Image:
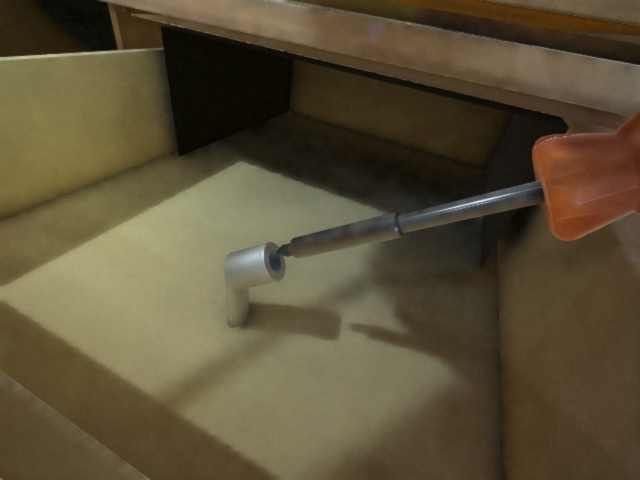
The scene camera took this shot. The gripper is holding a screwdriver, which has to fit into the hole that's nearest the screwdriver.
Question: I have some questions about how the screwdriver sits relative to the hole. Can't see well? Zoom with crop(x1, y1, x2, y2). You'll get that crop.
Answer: crop(250, 210, 350, 310)
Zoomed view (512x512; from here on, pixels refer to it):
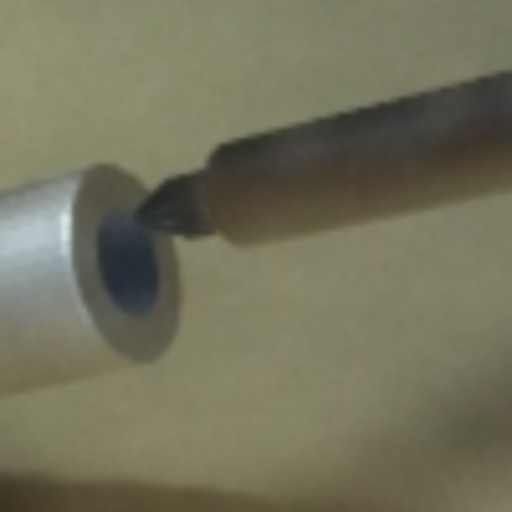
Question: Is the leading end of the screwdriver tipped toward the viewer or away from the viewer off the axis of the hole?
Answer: Away
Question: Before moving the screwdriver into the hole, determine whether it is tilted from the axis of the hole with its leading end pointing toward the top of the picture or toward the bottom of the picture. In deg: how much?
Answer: 2° up
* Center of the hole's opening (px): (128, 262)
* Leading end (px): (136, 218)
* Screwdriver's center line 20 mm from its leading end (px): (317, 177)
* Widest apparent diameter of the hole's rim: 112 px
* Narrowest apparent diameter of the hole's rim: 58 px
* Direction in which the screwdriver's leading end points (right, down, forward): [-0.83, 0.20, 0.52]
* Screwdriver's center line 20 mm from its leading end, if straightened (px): (334, 166)
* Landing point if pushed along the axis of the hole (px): (116, 224)
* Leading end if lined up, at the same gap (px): (148, 257)
